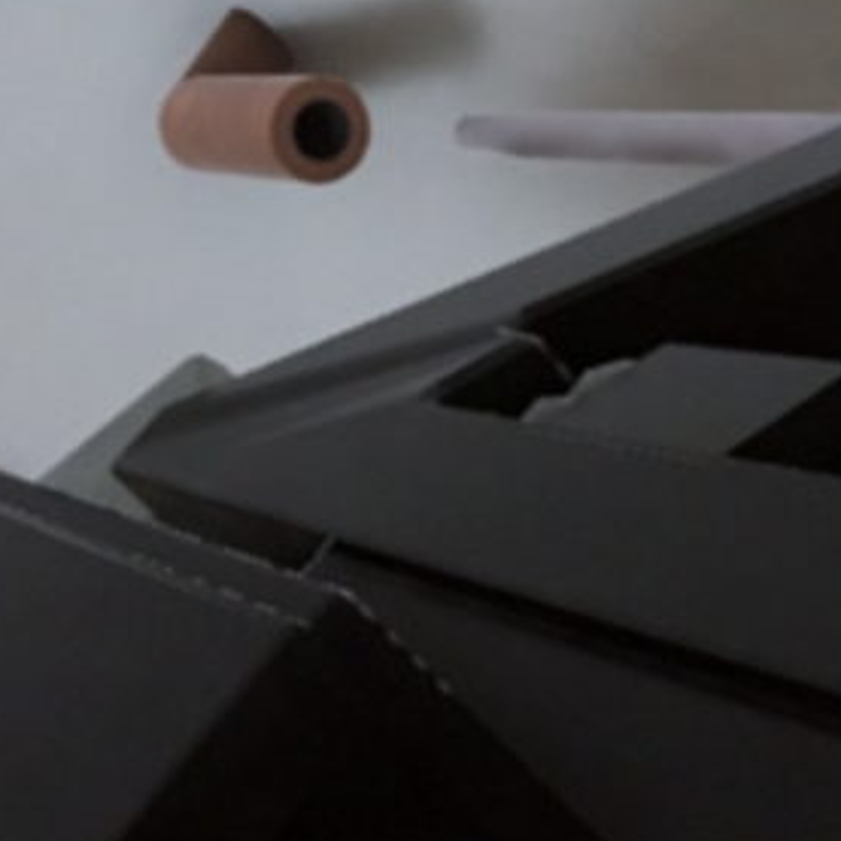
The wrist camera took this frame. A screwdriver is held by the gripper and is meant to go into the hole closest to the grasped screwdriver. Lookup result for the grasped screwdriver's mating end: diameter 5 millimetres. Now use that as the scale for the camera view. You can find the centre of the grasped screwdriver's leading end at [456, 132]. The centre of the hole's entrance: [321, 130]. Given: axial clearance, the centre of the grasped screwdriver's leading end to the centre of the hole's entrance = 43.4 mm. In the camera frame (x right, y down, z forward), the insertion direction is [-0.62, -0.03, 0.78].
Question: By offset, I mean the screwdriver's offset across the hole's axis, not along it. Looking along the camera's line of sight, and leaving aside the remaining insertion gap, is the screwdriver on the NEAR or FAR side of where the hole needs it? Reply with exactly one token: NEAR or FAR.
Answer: NEAR
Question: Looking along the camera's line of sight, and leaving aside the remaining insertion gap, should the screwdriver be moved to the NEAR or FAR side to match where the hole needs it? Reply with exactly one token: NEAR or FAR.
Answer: FAR
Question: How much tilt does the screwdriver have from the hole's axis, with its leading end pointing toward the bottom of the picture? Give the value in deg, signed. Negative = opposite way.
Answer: 1
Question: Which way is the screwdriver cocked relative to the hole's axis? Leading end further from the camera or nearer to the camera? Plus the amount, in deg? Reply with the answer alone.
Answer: 0°
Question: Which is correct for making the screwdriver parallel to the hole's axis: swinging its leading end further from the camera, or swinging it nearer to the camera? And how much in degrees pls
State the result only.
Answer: 0°
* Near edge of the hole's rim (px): [292, 129]
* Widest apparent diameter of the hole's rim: 62 px
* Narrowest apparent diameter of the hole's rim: 57 px
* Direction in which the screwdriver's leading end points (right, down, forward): [-0.63, -0.02, 0.78]
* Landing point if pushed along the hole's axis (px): [294, 124]
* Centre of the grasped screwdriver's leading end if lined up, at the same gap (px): [486, 139]
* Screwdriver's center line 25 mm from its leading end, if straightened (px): [576, 138]
